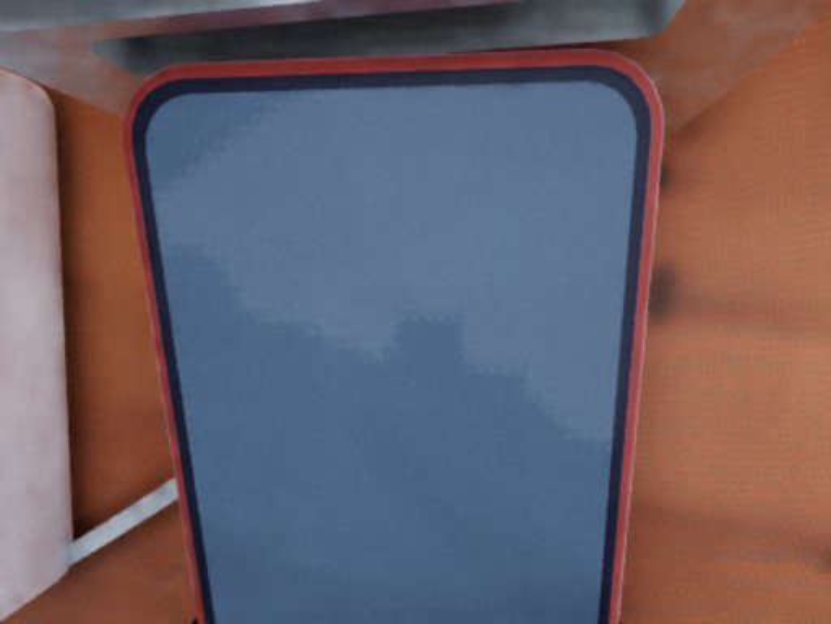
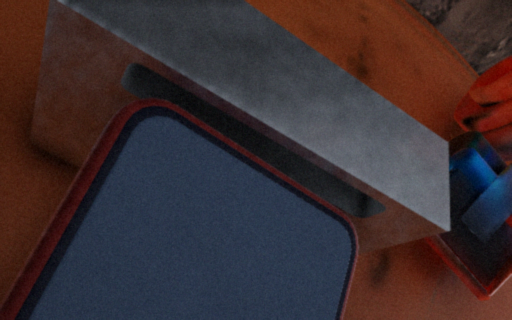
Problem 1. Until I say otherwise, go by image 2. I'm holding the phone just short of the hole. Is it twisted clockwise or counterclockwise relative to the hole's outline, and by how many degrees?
Clockwise, 7 degrees.
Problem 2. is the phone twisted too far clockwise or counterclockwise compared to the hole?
clockwise
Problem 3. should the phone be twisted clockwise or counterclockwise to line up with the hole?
counterclockwise
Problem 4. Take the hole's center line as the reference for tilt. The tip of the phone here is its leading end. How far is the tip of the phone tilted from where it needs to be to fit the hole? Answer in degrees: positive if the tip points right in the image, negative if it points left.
+4°
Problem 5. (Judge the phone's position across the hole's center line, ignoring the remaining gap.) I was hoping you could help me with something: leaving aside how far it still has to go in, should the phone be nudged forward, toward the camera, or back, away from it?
forward
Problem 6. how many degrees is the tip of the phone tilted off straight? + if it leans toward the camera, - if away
+9°
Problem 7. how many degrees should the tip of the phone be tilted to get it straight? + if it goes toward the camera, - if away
-9°
